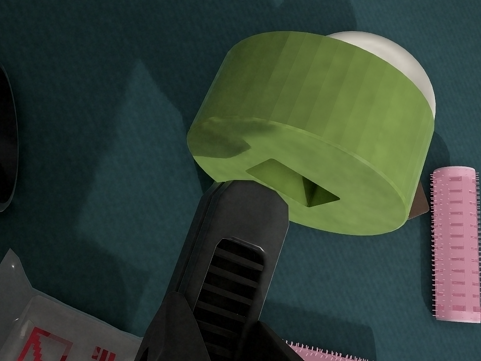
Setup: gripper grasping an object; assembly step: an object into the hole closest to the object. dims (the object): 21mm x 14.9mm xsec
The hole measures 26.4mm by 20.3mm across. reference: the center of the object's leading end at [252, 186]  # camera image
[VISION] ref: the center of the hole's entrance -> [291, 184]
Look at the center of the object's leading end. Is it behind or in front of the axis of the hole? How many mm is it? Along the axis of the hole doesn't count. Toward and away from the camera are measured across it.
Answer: in front, 22.9 mm

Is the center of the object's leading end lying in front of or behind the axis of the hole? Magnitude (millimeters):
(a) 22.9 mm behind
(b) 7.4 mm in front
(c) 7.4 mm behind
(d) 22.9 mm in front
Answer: d

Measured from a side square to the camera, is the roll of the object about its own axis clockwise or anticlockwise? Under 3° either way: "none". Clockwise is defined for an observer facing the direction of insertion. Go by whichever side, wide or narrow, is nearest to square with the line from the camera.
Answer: clockwise

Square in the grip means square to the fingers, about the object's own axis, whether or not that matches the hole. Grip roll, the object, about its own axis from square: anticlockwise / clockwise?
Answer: clockwise

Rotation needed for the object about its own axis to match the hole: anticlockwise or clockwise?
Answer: anticlockwise

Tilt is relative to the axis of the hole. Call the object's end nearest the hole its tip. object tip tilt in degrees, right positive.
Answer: -3

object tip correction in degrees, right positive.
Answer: 3

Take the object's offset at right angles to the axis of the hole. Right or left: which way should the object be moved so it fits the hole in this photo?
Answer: right

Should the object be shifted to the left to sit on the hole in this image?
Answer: No

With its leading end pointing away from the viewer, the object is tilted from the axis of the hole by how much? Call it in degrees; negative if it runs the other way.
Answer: -7

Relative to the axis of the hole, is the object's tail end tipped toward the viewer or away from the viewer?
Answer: away

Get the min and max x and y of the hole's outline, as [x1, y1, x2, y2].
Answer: [244, 157, 342, 207]

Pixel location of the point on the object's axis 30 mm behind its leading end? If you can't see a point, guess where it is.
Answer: [215, 294]

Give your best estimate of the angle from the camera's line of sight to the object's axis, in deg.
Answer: 77°

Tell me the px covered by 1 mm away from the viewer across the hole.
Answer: 1.2

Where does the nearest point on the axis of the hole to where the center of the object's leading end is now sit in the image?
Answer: [276, 223]

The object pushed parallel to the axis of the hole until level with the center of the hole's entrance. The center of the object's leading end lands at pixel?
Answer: [270, 143]
